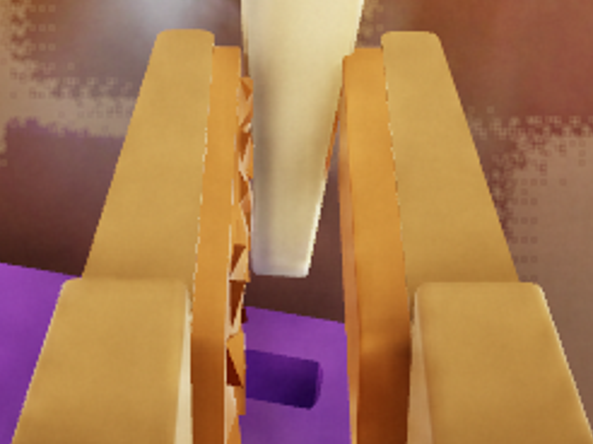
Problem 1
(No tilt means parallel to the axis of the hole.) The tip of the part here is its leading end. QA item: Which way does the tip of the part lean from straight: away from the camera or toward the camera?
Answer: The tip leans 12° toward the camera.
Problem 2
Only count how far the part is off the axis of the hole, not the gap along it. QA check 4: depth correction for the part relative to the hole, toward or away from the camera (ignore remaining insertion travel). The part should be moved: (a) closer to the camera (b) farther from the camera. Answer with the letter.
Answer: a
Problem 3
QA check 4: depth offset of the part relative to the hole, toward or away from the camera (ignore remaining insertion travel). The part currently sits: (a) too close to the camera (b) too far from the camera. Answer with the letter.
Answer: b
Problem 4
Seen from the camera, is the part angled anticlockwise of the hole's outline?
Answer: Yes
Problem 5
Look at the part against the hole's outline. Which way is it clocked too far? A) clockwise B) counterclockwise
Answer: B
